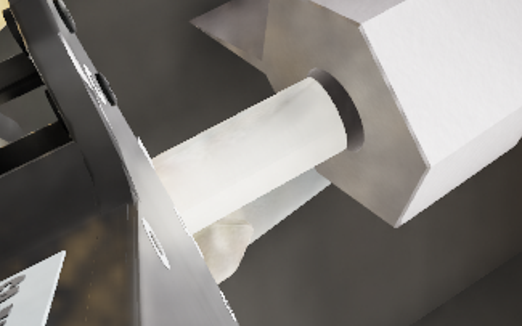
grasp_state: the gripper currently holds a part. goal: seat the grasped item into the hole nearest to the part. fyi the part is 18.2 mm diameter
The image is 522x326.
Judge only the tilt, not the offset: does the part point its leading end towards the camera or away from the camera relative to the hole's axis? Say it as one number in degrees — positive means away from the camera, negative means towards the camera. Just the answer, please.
-10

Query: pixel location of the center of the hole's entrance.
[334, 110]

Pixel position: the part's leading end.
[327, 113]

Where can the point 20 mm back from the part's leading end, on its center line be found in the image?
[249, 154]

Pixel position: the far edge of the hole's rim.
[318, 120]

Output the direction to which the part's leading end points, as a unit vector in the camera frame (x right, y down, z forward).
[0.84, -0.47, 0.27]

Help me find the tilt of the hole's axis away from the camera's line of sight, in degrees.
65

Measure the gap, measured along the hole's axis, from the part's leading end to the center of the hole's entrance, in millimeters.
1.6

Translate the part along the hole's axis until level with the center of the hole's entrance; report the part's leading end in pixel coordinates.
[332, 110]

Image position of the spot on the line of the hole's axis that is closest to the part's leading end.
[329, 113]
